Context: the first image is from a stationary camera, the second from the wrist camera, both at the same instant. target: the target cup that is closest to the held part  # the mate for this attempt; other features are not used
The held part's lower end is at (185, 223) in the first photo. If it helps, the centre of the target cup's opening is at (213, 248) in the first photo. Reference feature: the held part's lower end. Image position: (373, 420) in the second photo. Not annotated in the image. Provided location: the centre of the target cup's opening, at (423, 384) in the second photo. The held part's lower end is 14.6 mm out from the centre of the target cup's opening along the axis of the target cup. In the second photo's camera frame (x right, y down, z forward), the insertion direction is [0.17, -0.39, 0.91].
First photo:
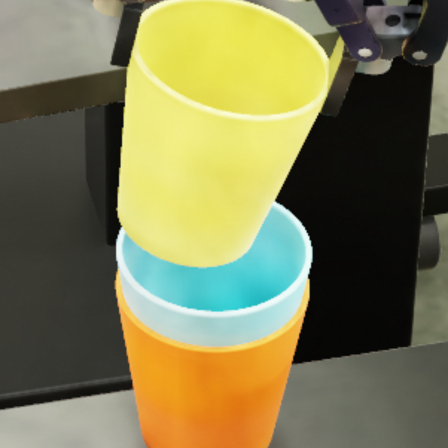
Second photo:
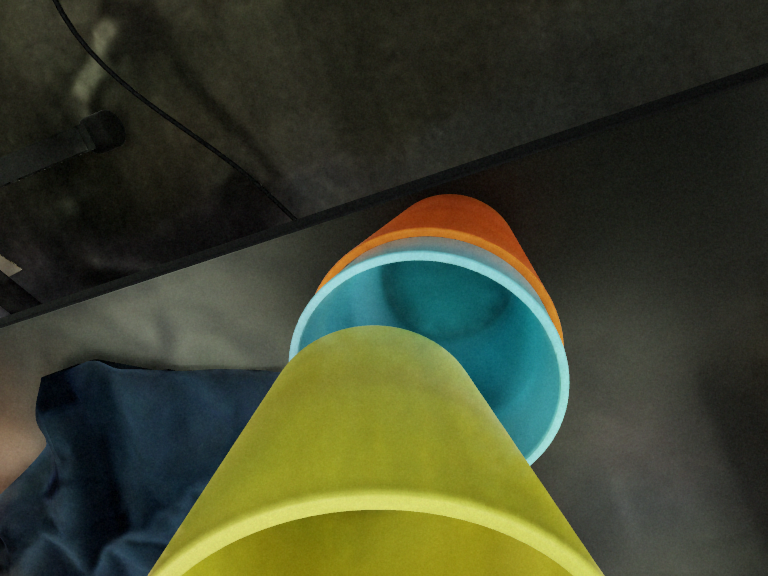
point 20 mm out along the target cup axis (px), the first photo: (215, 210)
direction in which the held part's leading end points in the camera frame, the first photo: [-0.21, 0.79, 0.57]
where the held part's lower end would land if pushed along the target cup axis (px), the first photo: (184, 251)
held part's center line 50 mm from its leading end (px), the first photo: (212, 124)
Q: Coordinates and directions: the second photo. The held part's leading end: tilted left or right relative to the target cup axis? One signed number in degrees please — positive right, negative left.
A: -10
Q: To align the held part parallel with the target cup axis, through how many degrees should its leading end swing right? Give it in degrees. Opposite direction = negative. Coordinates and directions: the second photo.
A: 10
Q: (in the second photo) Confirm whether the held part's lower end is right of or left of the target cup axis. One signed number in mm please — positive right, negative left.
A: -10.5
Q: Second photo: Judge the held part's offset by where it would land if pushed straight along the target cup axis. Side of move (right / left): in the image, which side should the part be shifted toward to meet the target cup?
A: Right
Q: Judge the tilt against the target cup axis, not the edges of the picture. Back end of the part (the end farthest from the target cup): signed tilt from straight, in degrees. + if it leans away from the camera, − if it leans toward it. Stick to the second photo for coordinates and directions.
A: -6°
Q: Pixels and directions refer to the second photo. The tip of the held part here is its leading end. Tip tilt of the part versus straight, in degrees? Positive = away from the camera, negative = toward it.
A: +6°
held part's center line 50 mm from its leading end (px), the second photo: (374, 556)
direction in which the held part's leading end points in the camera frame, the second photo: [-0.02, -0.33, 0.94]
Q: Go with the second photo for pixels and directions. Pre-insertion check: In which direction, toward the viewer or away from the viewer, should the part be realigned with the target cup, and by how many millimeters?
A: Toward the viewer, 5.7 mm
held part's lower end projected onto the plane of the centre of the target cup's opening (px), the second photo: (383, 391)
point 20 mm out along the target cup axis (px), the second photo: (414, 425)
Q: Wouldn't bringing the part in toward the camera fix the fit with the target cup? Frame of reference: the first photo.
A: No
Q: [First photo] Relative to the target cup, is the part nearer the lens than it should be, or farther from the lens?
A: Nearer
